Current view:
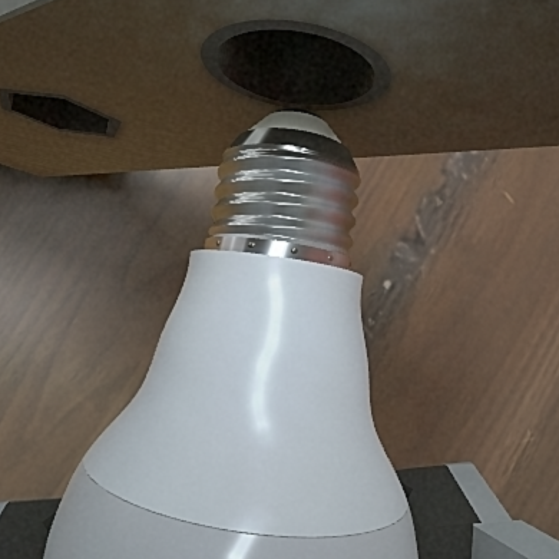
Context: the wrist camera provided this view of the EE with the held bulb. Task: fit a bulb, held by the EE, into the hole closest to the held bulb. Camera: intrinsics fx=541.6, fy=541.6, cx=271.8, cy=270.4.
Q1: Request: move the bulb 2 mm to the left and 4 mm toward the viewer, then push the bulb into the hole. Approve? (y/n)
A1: Yes. It's already straight, so go ahead.
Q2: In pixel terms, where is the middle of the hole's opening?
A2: (294, 72)
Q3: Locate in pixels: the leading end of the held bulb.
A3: (298, 113)
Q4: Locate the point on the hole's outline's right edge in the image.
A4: (373, 84)
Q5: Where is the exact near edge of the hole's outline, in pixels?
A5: (300, 31)
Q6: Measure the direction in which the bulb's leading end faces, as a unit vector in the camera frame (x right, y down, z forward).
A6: [0.14, -0.99, 0.08]
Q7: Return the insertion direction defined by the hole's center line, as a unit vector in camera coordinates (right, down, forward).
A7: [0.15, -0.99, 0.08]
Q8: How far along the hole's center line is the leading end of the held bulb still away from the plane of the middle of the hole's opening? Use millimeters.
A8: 5 mm
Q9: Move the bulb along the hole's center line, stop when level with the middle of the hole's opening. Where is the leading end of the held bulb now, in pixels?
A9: (302, 83)
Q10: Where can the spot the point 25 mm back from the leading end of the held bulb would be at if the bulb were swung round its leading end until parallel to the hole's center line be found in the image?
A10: (277, 250)
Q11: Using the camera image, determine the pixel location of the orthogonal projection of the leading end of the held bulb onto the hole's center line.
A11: (290, 103)
